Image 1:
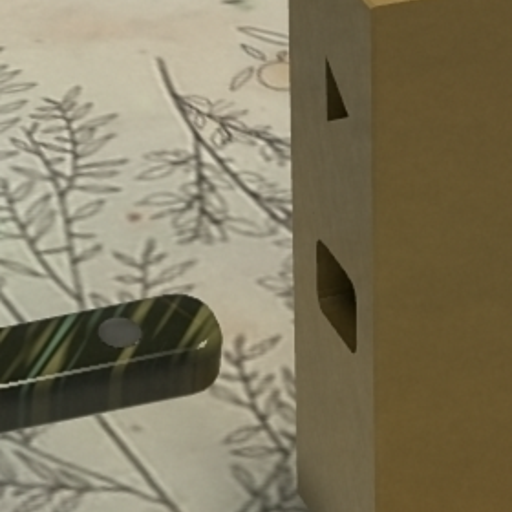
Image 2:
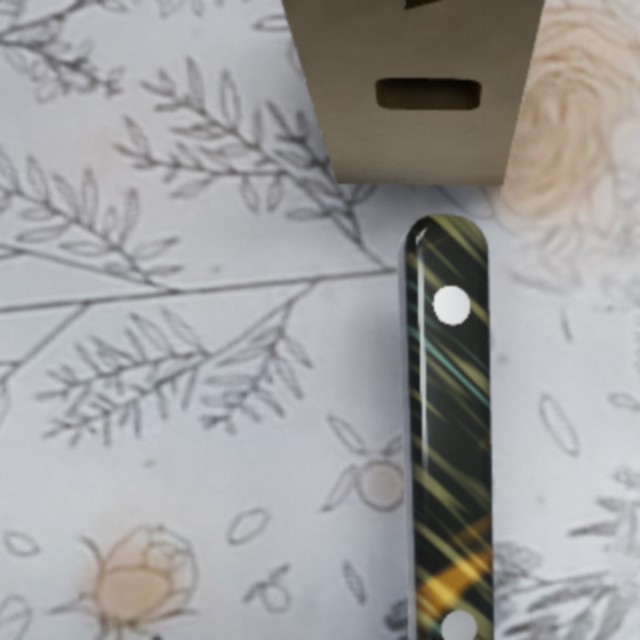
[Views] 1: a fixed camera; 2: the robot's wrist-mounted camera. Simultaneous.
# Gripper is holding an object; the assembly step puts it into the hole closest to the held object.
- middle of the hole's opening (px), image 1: (336, 295)
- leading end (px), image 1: (216, 337)
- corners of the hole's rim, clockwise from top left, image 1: (316, 232), (356, 285), (357, 360), (317, 305)
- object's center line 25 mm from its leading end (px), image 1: (26, 375)
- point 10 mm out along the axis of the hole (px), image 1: (262, 310)
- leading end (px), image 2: (441, 219)
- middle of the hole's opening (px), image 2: (428, 94)
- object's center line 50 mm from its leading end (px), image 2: (450, 565)
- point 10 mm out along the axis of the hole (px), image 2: (429, 167)
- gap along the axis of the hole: 16.8 mm
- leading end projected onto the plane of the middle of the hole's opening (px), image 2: (440, 99)
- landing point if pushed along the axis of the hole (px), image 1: (341, 312)

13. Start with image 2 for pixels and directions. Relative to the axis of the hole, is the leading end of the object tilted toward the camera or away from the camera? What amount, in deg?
0 degrees

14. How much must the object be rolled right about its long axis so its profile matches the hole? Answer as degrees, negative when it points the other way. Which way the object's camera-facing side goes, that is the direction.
-14

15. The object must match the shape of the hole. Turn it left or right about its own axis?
left

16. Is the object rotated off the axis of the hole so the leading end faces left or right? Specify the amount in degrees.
left, 1 degree

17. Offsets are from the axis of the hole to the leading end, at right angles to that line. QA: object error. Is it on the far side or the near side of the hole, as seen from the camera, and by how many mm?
Far side, 1.6 mm

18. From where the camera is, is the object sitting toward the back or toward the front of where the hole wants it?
back
